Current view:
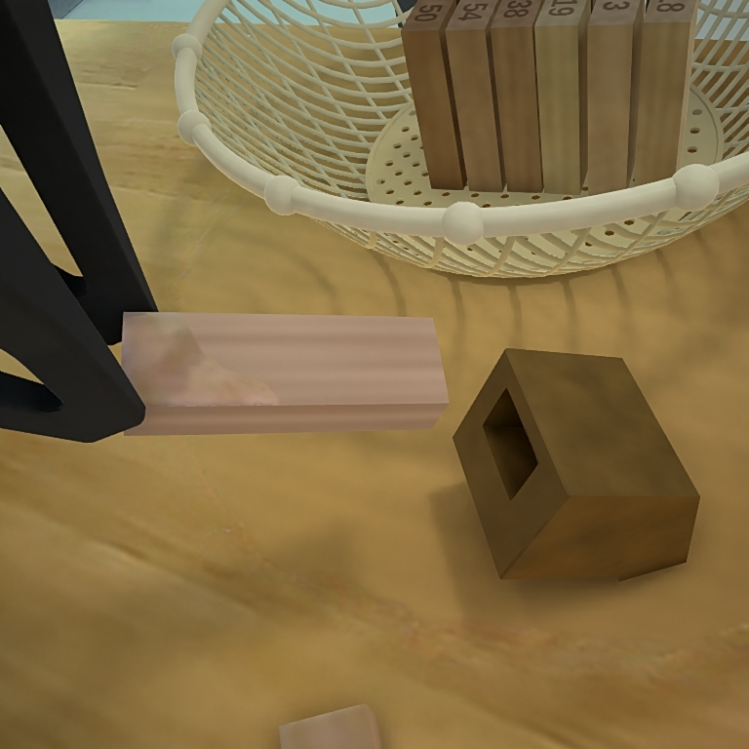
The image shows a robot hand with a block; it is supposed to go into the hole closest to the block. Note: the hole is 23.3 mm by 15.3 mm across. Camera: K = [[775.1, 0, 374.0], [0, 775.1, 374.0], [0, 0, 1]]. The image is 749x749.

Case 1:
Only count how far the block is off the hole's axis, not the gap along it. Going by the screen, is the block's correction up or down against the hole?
The correction is down on the screen.

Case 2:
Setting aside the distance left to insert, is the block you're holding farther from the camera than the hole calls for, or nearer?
Nearer

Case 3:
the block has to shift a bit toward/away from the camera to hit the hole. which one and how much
away, 4.6 mm

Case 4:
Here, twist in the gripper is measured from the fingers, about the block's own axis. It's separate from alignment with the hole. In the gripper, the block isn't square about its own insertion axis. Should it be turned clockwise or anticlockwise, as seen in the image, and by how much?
anticlockwise, 8°

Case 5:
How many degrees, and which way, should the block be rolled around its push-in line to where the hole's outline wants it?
14° counterclockwise.

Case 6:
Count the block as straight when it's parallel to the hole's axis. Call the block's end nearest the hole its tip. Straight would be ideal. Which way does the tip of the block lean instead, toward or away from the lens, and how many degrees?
Toward the lens, 6°

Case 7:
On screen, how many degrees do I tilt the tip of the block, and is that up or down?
4°, down

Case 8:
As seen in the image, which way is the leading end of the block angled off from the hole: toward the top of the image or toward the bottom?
top
